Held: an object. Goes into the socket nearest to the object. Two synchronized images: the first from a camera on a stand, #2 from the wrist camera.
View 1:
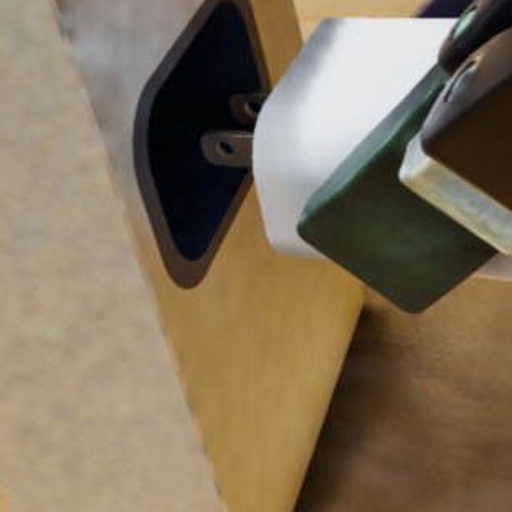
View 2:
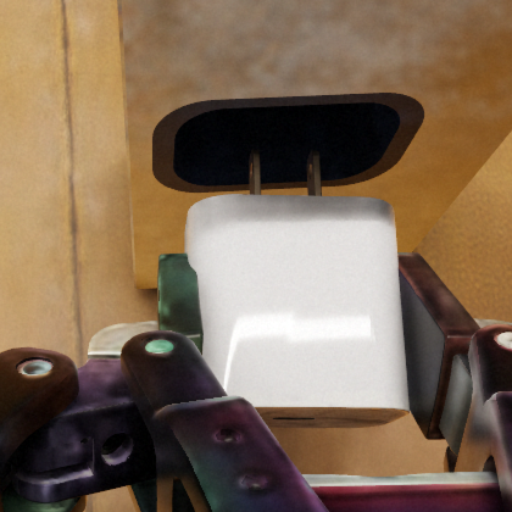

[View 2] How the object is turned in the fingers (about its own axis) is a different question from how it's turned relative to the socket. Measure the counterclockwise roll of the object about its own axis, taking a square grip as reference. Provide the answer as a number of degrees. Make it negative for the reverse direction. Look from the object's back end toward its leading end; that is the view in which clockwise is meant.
-1
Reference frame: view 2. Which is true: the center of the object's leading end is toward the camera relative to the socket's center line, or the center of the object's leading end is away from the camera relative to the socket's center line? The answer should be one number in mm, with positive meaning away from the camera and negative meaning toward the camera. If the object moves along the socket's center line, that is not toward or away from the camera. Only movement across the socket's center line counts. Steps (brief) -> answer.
View 2: leading end at [283, 153], socket at [282, 147]
View 1: leading end at [218, 125], socket at [212, 124]
Let g be the gap along the axis, d the offset away from view 2's camera, and s the offset to the right in view 2
s ≈ 0.0 mm
In view 2 it looks 1.1 mm out along the axis: 0.87 g + 0.49 d = 1.1
In view 1 it looks 0.3 mm across the axis (down is positive): 0.69 d - 0.72 s = 0.3
Solving: g = 1.0 mm, d = 0.4 mm
Answer: 0.4
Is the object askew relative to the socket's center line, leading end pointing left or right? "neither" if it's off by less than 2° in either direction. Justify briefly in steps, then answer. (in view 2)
Leading end at [283, 153]
50 mm back along its center line: [292, 381]
If it were straight, that would be at [310, 379]
The difference has a component of 18.0 px left
At about 5.11 px/mm, that's 18.0 / 5.11 = 3.5 mm
Its back end leans asin(3.5 / 50) = 4° that way, so its leading end points right
Answer: right
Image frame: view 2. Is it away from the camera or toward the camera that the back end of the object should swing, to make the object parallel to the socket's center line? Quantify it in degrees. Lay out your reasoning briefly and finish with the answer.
Leading end at [283, 153]
50 mm back along its center line: [292, 381]
If it were straight, that would be at [310, 379]
The difference has a component of 1.0 px away from the camera
At about 1.1 px/mm, that's 1.0 / 1.1 = 0.9 mm
Its back end leans asin(0.9 / 50) = 1° that way, so its leading end points toward the camera
Answer: toward, 1°
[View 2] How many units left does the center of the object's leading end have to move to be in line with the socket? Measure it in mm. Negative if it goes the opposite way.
0.0
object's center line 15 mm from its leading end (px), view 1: [300, 130]
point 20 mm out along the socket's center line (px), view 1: [324, 123]
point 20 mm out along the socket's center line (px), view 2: [292, 233]
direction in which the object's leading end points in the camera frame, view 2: [0.00, -0.97, 0.24]
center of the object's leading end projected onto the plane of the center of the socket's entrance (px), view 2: [282, 148]
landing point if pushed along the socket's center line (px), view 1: [212, 125]
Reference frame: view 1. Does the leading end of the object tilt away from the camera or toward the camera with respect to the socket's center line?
away
